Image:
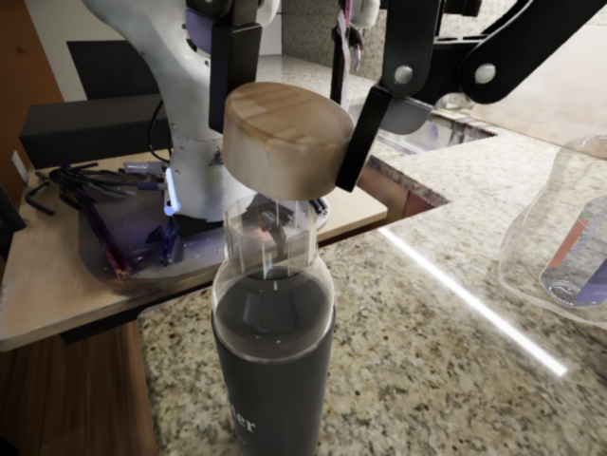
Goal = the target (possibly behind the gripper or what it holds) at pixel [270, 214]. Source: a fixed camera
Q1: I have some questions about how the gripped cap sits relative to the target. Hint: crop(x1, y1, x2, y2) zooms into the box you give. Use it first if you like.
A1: crop(180, 40, 440, 300)
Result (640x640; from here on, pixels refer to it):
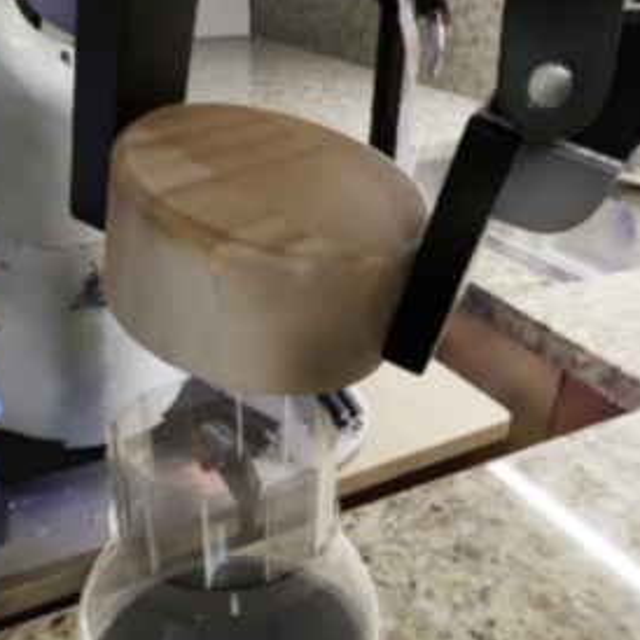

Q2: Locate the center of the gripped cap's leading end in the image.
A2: (252, 301)

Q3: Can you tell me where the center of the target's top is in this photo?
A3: (223, 428)

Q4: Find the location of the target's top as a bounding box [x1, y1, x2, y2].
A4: [107, 373, 335, 500]

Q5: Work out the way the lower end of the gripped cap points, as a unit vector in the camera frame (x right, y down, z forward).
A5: [-0.24, 0.69, 0.68]

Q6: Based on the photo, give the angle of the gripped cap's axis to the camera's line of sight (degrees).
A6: 57°

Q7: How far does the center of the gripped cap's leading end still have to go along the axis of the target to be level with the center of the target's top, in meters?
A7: 0.0256 m

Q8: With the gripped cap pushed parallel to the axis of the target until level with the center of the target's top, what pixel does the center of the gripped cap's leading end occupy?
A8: (254, 428)

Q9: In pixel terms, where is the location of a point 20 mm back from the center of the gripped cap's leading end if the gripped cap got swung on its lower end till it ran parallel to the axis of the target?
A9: (251, 179)

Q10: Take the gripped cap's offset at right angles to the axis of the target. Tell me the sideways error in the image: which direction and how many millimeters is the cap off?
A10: Right, 5.8 mm

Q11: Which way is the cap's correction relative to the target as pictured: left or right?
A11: Left

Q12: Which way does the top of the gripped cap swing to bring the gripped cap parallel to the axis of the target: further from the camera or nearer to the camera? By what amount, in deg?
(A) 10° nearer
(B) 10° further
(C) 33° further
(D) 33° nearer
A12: B

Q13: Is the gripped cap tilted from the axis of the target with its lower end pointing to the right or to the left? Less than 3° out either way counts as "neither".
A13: left

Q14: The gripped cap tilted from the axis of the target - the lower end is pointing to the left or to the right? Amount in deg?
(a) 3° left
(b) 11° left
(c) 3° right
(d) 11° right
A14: b

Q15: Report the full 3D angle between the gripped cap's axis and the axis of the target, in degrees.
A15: 15°
